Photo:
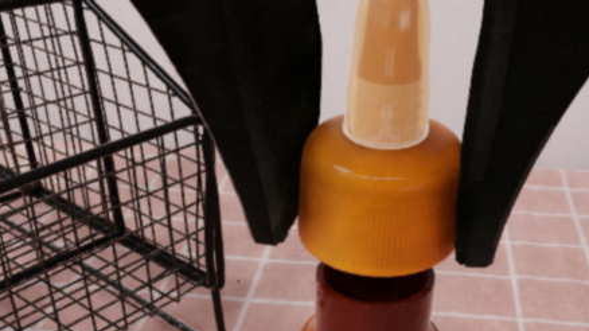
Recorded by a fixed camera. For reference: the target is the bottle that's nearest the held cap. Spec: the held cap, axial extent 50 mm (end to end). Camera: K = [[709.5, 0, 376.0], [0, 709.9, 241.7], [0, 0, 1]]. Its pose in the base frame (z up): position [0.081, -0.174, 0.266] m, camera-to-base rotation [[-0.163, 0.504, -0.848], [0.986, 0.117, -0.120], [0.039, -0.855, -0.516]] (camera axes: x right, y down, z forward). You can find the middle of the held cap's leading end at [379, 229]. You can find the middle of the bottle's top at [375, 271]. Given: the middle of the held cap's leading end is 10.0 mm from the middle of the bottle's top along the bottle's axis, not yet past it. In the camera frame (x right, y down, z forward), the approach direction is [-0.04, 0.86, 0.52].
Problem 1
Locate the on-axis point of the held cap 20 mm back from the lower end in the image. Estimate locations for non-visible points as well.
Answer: [382, 138]

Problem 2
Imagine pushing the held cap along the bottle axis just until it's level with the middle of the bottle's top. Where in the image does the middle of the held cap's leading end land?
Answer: [377, 271]

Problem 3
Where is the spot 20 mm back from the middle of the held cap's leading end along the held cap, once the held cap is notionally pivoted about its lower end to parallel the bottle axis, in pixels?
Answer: [383, 136]

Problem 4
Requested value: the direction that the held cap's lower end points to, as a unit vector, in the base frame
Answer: [-0.06, 0.00, -1.00]

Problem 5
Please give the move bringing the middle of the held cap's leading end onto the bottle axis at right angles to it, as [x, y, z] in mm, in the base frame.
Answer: [0.1, -0.3, 0.0]

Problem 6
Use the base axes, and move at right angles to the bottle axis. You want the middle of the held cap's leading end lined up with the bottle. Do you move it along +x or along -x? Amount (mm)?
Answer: +x, 0.1 mm

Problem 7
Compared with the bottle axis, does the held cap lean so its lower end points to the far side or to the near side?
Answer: Far side

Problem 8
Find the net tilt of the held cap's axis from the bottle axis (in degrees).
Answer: 3°
